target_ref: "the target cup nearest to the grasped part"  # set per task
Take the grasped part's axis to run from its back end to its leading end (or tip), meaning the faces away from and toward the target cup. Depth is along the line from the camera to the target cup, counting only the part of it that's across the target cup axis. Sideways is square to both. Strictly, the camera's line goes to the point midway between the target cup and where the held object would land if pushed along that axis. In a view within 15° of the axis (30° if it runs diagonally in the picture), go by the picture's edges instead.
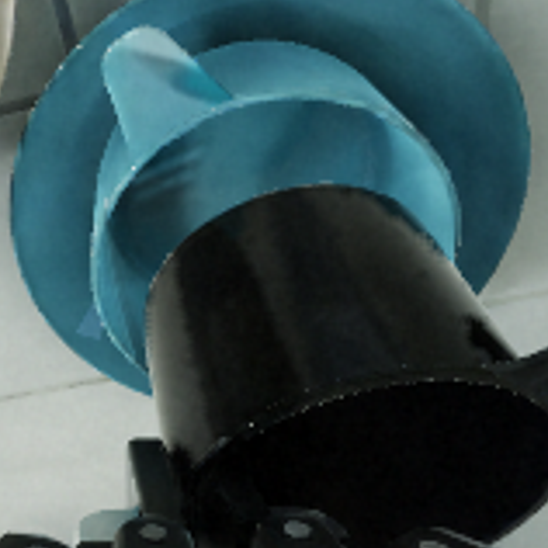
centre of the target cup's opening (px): (271,268)
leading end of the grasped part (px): (282,296)
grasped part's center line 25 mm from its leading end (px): (312,371)
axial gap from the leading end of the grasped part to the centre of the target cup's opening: 15 mm
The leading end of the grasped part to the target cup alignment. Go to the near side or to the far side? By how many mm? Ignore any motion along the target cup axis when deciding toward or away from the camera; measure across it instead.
1 mm to the far side
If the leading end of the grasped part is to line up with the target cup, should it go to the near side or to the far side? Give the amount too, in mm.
1 mm to the far side
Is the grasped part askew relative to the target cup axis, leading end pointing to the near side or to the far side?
near side
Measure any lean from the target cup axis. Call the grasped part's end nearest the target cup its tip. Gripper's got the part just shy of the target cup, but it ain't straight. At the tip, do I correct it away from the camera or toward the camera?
Away
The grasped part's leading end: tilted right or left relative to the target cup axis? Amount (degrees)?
2 degrees left
